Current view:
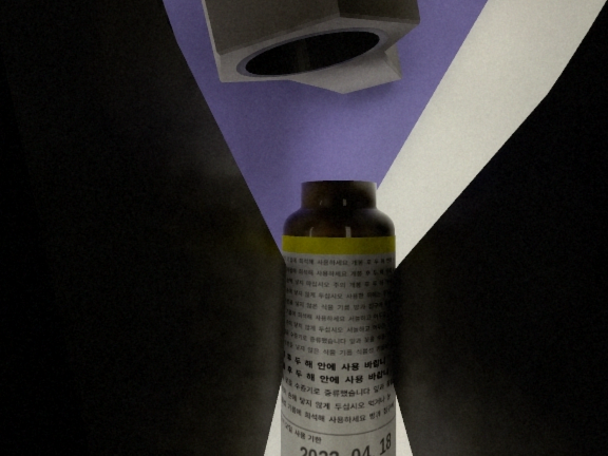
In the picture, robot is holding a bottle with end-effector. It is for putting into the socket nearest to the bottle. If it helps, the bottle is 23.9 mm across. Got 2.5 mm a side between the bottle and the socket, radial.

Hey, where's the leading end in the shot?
(338, 183)
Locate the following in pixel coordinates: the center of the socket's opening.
(312, 55)
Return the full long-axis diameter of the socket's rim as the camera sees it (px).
137
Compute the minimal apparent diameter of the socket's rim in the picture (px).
33
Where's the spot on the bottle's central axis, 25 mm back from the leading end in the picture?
(338, 301)
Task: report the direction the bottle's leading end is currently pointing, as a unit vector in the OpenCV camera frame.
[0.00, -1.00, 0.03]
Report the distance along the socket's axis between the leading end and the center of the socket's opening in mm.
27.7 mm
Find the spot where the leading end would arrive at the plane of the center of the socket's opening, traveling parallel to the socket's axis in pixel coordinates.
(311, 52)
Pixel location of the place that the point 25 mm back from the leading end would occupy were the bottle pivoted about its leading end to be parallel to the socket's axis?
(361, 294)
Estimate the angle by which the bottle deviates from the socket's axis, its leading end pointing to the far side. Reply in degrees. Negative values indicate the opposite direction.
9.1
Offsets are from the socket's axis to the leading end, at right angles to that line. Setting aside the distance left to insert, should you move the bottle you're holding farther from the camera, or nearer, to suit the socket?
Farther
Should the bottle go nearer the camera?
No
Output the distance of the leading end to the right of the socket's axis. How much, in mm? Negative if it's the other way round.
0.0
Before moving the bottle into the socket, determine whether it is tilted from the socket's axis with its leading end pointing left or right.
Right
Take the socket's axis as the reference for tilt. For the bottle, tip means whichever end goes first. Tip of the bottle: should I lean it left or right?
Left.
